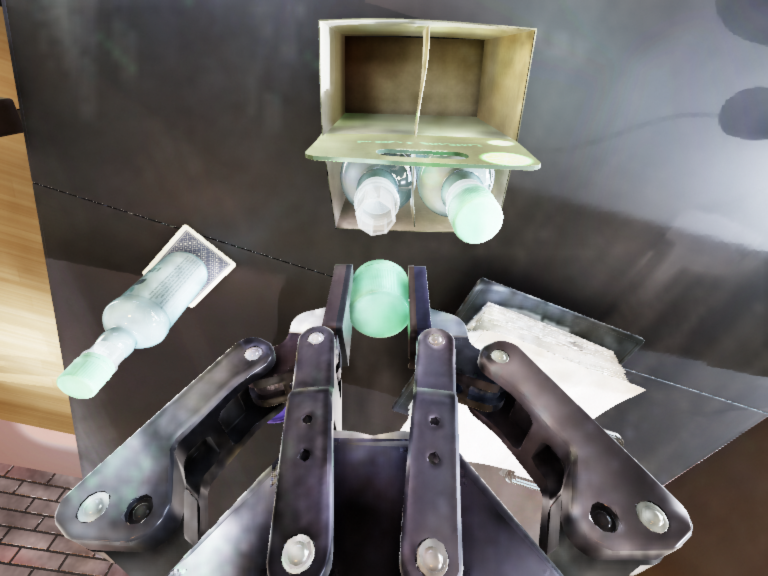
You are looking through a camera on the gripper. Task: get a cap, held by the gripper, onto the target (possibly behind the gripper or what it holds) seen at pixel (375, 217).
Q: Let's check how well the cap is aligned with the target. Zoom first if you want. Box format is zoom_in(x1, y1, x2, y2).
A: zoom_in(250, 150, 460, 360)
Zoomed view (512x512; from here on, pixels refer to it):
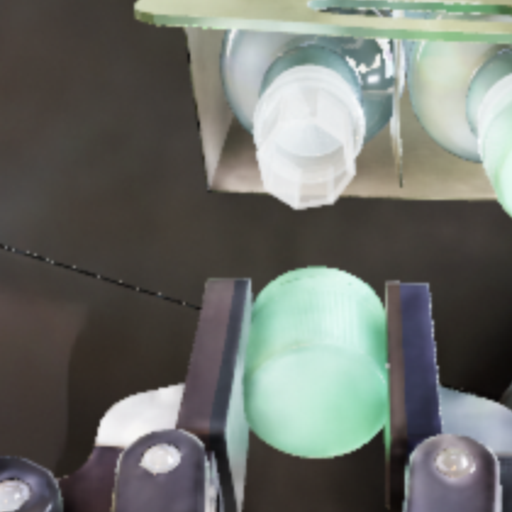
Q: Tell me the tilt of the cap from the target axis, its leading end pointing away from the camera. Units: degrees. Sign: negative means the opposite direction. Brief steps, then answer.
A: If it were straight, the cap would be seen about 32° from end-on
It's seen about 35° from end-on
Its tail end leans 35 - 32 = 3° away from the camera, so its leading end points toward the camera
Answer: -3
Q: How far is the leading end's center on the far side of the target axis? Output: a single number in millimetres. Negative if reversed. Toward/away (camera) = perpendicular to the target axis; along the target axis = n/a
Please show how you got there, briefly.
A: Leading end at (318, 325), target at (306, 164)
Gap along the axis ≈ 35.2 mm
Pushed straight on, it lands at (320, 237)
Its miss has a component of 72.6 px away from the camera
Scale that way ≈ 4.36 px/mm
Offset = 72.6 / 4.36 = 16.7 mm
Answer: +16.7
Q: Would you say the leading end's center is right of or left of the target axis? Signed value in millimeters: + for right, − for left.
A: +3.9
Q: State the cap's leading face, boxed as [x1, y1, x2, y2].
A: [250, 266, 386, 378]
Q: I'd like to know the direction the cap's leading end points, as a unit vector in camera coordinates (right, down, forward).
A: [0.01, -0.58, 0.81]
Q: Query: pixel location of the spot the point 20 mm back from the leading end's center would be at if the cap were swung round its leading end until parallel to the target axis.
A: (316, 390)
